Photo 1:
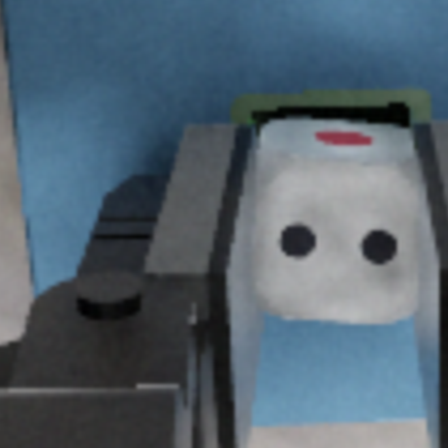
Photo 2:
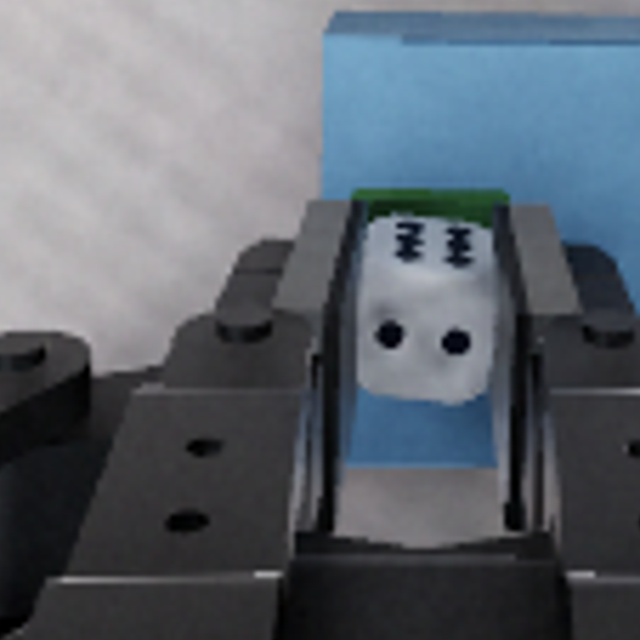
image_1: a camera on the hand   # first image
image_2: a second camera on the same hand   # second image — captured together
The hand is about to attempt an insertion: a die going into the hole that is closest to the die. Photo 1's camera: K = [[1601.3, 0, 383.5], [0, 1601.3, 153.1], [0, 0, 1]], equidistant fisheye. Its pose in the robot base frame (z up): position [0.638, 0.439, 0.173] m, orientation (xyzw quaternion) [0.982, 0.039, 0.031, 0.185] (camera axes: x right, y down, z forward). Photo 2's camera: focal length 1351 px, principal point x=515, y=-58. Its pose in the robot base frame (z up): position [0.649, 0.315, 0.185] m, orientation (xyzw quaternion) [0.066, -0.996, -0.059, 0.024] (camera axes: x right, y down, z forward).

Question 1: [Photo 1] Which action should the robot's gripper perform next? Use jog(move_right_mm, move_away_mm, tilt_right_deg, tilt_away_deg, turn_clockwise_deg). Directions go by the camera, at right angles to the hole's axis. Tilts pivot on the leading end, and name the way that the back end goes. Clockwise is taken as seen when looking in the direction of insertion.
jog(-0.1, 0.0, 0, 6, -7)

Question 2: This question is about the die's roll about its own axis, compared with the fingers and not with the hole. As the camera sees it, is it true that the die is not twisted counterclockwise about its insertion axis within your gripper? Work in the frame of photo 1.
Yes

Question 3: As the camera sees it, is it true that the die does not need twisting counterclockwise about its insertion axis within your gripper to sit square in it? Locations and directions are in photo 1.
No

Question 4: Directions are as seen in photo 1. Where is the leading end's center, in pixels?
x=336, y=195

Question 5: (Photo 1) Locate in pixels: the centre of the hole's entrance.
x=334, y=183

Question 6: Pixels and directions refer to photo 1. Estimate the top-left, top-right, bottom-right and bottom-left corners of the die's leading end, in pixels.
x=262, y=112, x=422, y=124, x=407, y=275, x=251, y=264

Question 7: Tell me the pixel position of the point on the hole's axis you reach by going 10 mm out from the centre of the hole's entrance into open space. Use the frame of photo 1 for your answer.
x=336, y=222

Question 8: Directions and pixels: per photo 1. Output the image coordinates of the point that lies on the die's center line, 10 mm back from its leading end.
x=337, y=226

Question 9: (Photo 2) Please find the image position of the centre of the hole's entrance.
x=428, y=268

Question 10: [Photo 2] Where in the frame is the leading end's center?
x=427, y=276

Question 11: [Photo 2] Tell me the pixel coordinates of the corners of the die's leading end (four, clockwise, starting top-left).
x=370, y=208, x=500, y=223, x=482, y=343, x=354, y=329

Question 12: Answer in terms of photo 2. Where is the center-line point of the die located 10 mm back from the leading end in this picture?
x=425, y=316

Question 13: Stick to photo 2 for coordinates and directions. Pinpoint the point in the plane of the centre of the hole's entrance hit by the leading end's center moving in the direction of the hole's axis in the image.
x=427, y=267

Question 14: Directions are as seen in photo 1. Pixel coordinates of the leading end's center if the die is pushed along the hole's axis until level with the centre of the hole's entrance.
x=335, y=183
